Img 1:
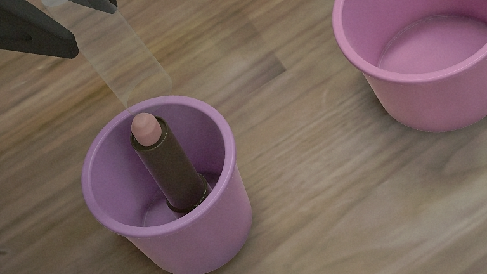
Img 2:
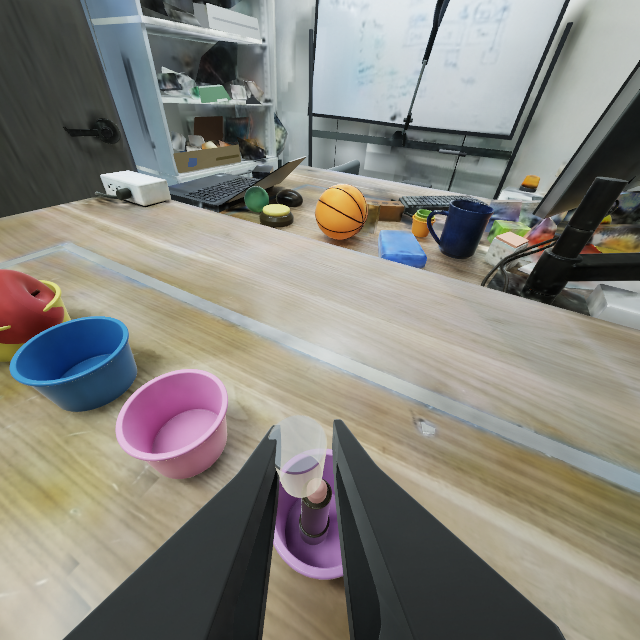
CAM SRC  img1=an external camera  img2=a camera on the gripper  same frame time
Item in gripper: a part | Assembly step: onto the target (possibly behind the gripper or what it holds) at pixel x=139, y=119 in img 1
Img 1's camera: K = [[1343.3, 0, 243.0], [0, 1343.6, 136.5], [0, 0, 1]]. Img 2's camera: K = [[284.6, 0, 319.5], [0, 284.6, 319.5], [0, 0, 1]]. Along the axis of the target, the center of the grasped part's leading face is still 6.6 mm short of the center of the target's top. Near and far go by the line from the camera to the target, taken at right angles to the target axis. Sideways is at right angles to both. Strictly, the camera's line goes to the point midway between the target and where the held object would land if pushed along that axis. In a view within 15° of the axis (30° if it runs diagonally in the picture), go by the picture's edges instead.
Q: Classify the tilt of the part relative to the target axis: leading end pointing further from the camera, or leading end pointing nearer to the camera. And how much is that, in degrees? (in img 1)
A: 12° nearer
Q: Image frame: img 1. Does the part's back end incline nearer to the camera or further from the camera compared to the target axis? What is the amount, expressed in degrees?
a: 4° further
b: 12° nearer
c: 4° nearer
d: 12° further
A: d
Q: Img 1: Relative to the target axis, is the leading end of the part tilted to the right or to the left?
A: right
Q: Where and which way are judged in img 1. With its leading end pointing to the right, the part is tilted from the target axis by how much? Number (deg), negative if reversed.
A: 5
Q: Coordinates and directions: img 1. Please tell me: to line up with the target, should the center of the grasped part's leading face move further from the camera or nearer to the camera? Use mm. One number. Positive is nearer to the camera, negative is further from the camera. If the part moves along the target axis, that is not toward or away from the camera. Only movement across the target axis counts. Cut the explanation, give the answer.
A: 2.0
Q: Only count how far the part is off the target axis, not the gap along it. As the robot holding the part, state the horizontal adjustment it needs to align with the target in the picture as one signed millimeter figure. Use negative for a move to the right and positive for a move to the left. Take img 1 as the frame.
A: +8.0 mm
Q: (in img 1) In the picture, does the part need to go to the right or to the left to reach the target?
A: It needs to go to the left.
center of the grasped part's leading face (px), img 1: (149, 94)
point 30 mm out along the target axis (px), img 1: (110, 74)
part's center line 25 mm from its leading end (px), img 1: (114, 51)
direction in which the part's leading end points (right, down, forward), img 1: [0.45, 0.59, 0.67]
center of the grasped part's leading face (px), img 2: (301, 474)
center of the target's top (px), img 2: (317, 485)
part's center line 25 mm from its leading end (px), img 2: (300, 463)
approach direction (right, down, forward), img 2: [-0.05, 0.77, 0.63]
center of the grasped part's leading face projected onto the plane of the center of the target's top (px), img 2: (301, 480)
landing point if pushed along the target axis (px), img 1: (155, 104)
